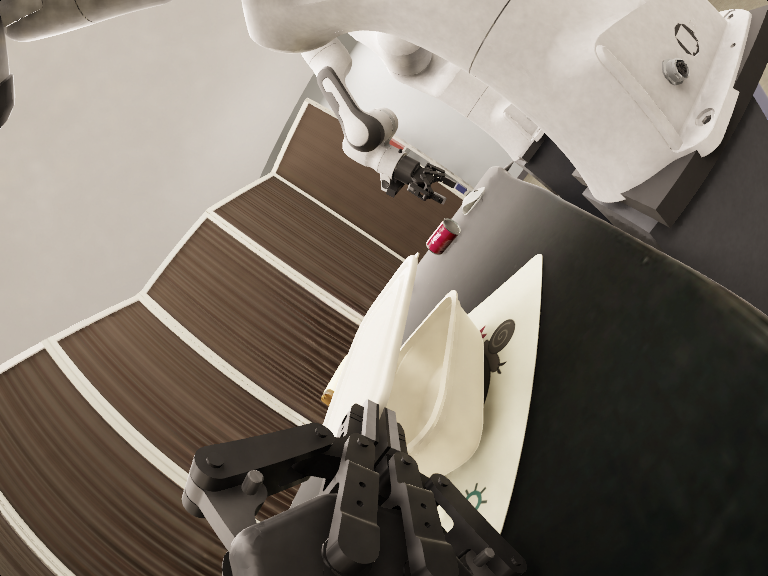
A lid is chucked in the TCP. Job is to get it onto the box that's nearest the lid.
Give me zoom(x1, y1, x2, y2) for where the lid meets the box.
zoom(270, 186, 660, 576)
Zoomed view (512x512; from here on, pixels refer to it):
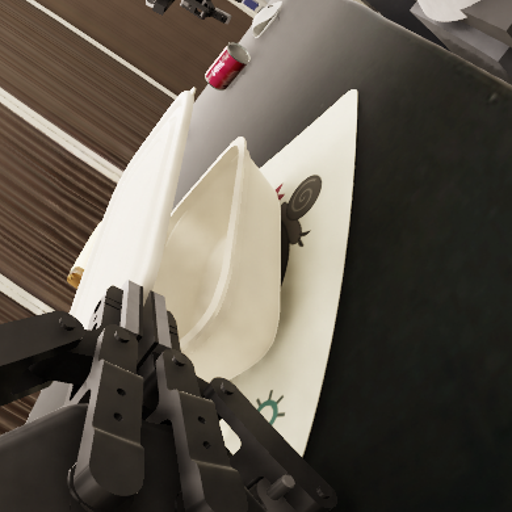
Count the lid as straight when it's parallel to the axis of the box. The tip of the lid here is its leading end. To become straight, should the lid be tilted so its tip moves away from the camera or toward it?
It should be tilted so its tip moves toward the camera.
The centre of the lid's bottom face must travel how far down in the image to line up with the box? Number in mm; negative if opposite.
-2.1
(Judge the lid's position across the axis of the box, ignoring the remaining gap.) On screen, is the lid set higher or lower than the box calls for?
lower
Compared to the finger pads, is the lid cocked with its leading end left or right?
right
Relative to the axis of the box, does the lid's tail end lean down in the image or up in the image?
down
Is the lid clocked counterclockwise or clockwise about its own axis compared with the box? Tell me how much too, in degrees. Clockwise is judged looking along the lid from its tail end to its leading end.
clockwise, 8°
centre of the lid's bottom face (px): (131, 227)
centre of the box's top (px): (179, 253)
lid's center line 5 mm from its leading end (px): (124, 223)
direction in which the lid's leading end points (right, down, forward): [0.86, 0.48, 0.15]
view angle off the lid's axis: 78°
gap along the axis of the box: 34.5 mm
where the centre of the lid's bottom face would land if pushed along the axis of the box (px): (177, 256)
